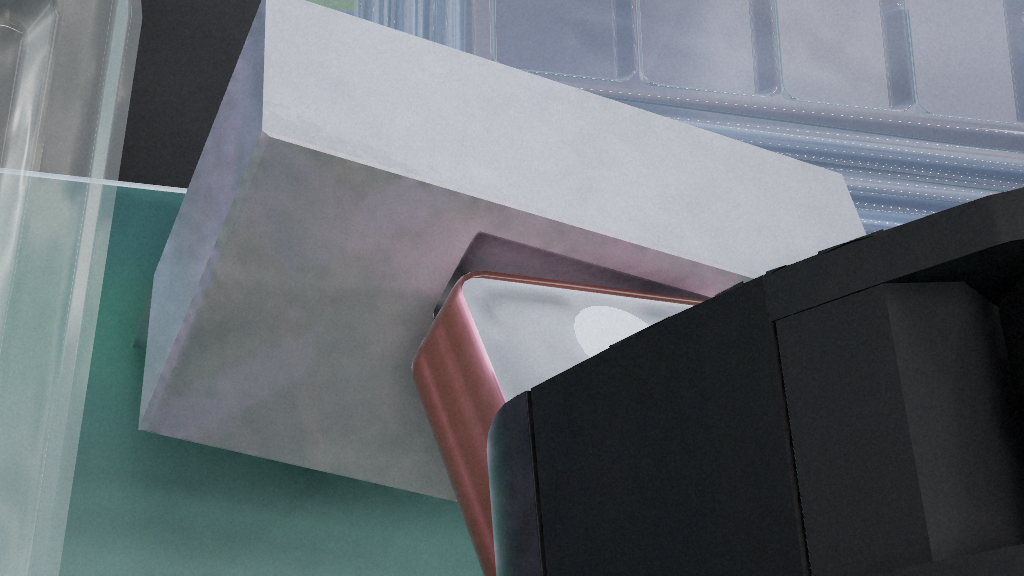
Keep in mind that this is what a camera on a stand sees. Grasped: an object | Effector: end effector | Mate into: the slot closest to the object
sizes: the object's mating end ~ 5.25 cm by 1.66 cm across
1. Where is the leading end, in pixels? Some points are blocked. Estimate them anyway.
(583, 326)

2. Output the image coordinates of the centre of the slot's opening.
(617, 320)

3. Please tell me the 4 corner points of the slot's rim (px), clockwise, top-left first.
(476, 230), (800, 322), (744, 401), (429, 318)

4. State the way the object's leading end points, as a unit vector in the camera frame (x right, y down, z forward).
[-0.30, -0.69, 0.66]

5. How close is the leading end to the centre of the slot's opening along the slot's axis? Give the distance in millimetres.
6 mm

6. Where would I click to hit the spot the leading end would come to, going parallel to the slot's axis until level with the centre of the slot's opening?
(577, 298)

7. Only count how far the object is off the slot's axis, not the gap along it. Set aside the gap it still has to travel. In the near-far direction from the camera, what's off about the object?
It's too near the camera.

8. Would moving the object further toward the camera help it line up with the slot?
No

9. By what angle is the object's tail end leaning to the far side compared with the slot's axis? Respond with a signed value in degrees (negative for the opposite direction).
7

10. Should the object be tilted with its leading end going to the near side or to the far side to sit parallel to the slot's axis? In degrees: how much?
far side, 7°

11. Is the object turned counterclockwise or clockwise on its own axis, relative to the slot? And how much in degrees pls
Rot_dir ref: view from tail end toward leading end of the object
clockwise, 1°

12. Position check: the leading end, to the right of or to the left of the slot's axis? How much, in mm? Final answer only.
left, 5 mm

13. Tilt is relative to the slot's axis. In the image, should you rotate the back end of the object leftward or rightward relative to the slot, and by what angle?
Leftward, 11°

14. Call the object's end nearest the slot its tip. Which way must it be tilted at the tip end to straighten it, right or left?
right
